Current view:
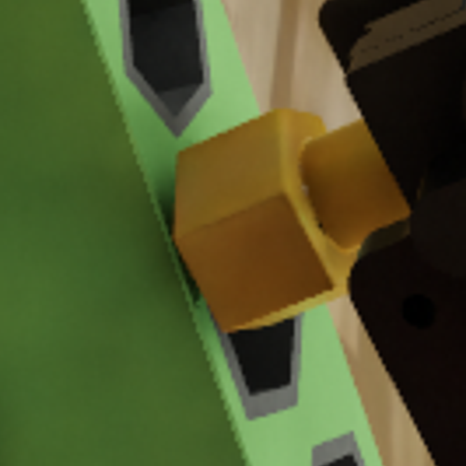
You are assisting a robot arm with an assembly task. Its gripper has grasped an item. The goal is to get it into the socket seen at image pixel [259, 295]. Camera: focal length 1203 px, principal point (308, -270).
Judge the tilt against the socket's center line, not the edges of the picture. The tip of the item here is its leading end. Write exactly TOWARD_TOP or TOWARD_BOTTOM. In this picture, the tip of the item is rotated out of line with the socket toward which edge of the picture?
TOWARD_BOTTOM
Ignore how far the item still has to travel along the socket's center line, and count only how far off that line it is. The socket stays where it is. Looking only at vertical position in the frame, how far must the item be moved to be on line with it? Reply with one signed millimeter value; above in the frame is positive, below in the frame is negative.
-9 mm
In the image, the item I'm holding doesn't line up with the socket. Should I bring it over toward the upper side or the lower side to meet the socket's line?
lower
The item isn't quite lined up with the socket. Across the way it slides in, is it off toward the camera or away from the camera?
toward
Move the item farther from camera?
Yes
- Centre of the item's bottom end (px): (221, 239)
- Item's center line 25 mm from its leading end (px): (370, 177)
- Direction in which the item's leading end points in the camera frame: [-0.86, 0.45, 0.23]
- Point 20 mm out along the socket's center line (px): (375, 274)
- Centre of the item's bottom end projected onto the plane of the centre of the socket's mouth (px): (195, 244)
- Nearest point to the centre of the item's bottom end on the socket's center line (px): (283, 291)
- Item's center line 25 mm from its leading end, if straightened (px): (379, 207)
